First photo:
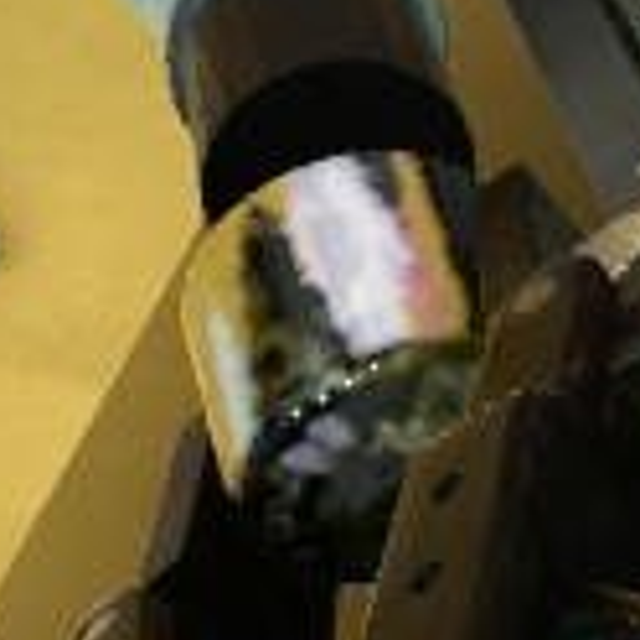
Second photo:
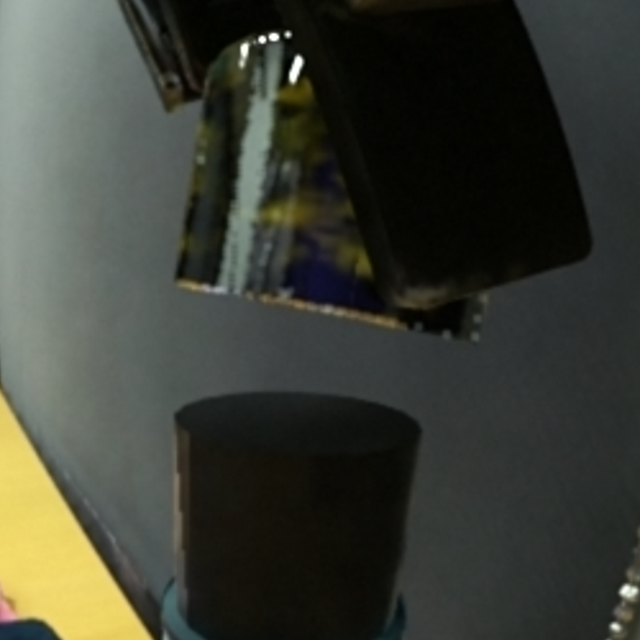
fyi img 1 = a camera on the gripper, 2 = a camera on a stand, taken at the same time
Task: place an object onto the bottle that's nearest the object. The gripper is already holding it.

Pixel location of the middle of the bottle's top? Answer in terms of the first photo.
(339, 183)

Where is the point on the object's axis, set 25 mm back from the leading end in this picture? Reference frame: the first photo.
(407, 448)

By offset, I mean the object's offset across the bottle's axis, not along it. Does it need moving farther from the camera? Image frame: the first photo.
No.

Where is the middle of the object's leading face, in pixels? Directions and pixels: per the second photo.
(326, 312)

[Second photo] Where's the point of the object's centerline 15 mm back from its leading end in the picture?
(346, 196)

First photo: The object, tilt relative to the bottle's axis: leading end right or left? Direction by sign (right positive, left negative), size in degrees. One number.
-4

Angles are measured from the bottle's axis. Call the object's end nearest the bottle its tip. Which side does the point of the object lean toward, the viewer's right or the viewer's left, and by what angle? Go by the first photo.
The viewer's left, 4°

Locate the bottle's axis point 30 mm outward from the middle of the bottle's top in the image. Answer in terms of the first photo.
(381, 341)

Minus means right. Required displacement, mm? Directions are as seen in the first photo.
-1.9 mm

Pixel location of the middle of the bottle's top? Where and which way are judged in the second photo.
(297, 415)

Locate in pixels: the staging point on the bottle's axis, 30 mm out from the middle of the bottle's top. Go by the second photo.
(301, 189)

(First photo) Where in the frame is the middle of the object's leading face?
(348, 283)

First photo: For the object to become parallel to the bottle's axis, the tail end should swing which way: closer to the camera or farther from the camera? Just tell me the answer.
Closer

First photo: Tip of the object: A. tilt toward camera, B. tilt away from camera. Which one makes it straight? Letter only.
B

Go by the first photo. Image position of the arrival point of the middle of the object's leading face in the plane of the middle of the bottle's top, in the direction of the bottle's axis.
(331, 212)

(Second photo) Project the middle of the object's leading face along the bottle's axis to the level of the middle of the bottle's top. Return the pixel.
(322, 421)

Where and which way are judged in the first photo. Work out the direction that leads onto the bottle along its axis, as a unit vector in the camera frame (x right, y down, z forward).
[-0.17, -0.62, 0.76]
